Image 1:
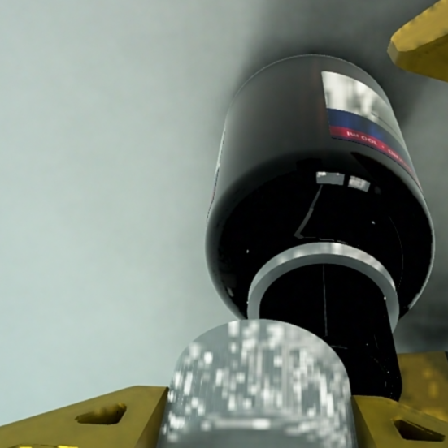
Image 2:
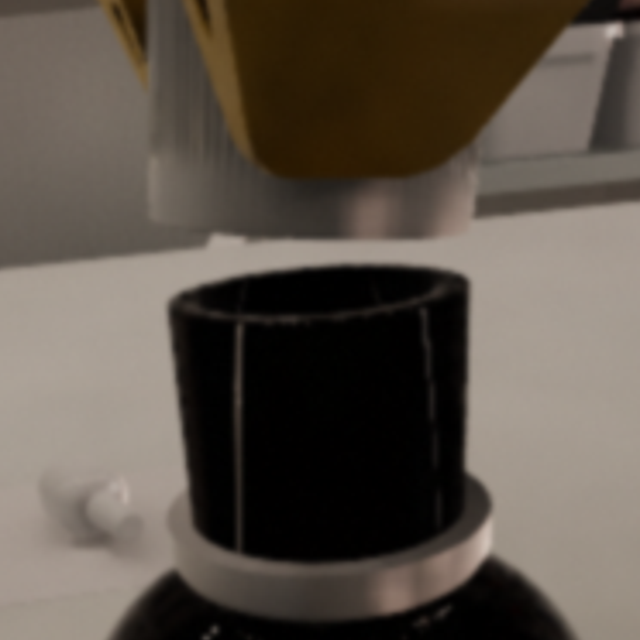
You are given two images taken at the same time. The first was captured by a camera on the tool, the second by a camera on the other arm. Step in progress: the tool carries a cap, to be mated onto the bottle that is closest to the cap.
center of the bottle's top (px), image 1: [328, 389]
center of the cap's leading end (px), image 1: [259, 391]
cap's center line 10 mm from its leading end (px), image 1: [257, 440]
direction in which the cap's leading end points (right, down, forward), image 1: [0.06, -0.45, 0.89]
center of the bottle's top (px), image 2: [316, 290]
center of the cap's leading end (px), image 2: [309, 223]
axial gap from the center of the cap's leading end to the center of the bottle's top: 3.6 mm
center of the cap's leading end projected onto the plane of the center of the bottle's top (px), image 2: [311, 267]
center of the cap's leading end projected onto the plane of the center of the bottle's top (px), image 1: [260, 373]

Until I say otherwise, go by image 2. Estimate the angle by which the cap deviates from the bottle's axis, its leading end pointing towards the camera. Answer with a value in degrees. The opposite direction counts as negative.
+2

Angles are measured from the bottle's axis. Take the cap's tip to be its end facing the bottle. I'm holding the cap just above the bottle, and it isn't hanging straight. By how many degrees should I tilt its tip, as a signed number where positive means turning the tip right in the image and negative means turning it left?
6°

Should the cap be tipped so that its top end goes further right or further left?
left

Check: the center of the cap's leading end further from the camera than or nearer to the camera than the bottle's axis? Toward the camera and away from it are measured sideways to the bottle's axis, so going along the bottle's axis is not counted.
further

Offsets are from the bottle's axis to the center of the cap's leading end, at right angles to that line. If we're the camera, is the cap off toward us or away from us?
away from us
